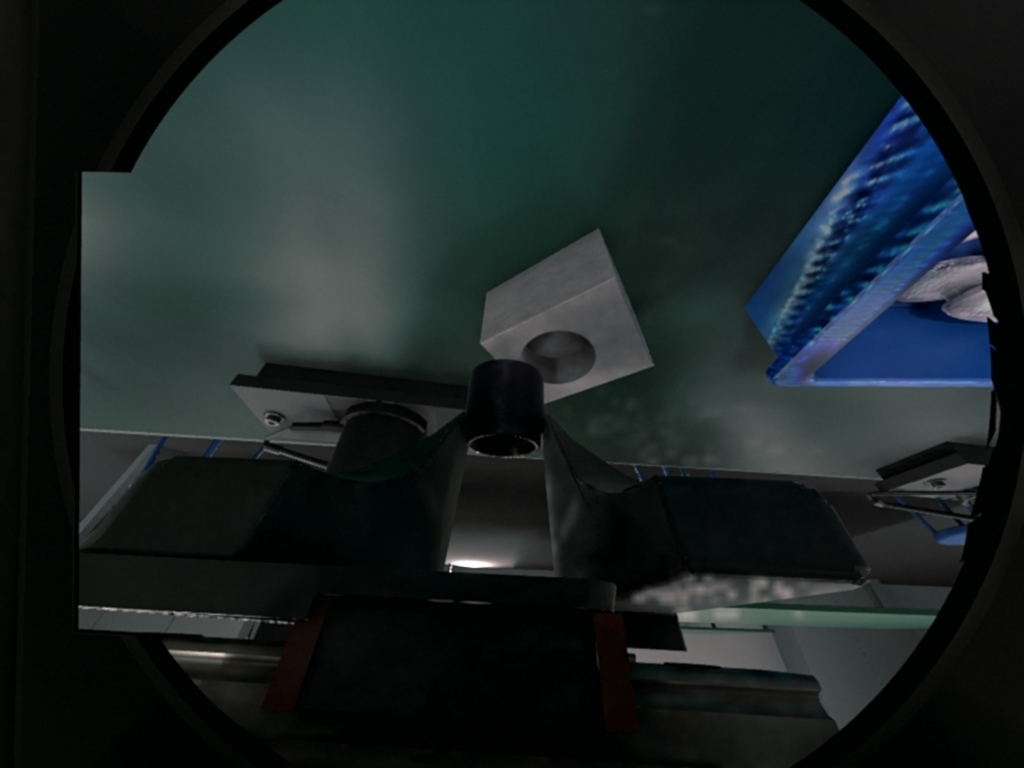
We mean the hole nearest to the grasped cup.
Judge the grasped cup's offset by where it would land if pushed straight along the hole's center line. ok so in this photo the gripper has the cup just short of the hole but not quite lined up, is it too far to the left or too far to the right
too far to the left
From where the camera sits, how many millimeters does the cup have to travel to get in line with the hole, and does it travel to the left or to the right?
26.6 mm, to the right
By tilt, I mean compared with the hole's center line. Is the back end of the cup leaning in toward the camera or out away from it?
away
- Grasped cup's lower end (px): (507, 379)
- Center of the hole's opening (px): (557, 359)
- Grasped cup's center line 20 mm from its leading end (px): (505, 414)
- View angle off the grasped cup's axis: 59 degrees
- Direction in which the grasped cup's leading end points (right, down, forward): [0.03, -0.87, 0.50]
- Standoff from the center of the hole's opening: 12.5 mm
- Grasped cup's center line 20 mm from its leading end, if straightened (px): (505, 411)
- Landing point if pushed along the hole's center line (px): (507, 361)
